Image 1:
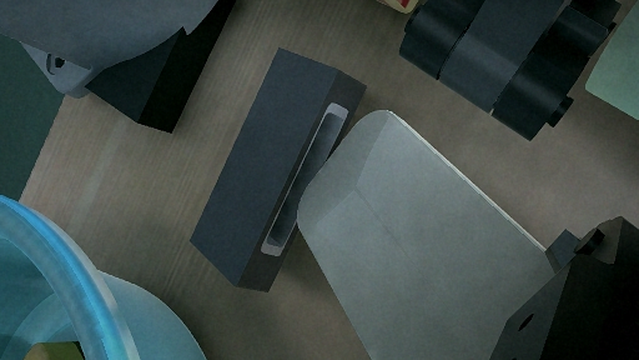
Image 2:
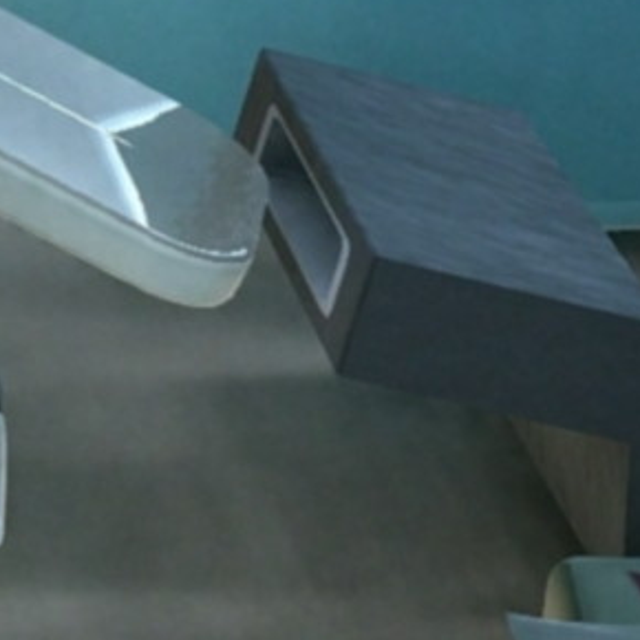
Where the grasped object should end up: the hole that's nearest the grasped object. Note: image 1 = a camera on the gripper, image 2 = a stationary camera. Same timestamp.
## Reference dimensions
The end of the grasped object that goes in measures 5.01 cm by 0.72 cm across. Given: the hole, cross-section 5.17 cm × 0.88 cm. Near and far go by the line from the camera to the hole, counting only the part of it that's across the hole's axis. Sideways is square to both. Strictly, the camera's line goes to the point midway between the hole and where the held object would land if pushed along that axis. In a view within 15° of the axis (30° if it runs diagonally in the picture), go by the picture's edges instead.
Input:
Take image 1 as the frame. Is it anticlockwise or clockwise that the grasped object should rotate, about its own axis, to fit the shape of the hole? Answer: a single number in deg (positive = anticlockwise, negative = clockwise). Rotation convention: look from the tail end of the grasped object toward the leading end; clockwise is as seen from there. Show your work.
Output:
Across its leading end, its midline runs from (305, 198) to (368, 117)
Matched to the hole, that would run from (309, 200) to (365, 115)
So it's rolled about 5° clockwise
So: 5
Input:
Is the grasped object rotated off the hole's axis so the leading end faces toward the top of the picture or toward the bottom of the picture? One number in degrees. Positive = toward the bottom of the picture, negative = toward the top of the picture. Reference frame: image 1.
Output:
-14
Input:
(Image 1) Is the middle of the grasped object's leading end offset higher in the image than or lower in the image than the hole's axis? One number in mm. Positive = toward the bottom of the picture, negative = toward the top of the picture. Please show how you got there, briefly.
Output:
Leading end at (336, 159), hole at (304, 181)
Gap along the axis ≈ 7.6 mm
Pushed straight in, it lands at (323, 151)
Its miss has a component of 34.9 px toward the top of the picture
Scale that way ≈ 2.81 px/mm
Offset = 34.9 / 2.81 = 12.4 mm
So: -12.4
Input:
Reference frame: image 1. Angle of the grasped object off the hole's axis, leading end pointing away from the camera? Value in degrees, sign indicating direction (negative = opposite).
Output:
10
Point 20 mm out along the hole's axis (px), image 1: (338, 202)
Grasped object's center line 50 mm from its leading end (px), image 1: (399, 239)
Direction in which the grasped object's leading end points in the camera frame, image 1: [-0.33, -0.48, 0.81]
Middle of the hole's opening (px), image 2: (298, 205)
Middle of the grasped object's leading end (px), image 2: (252, 241)
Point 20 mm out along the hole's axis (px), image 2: (149, 169)
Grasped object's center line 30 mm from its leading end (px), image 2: (41, 128)
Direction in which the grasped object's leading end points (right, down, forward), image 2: [0.88, 0.47, 0.08]
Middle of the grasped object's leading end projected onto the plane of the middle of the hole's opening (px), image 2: (309, 255)
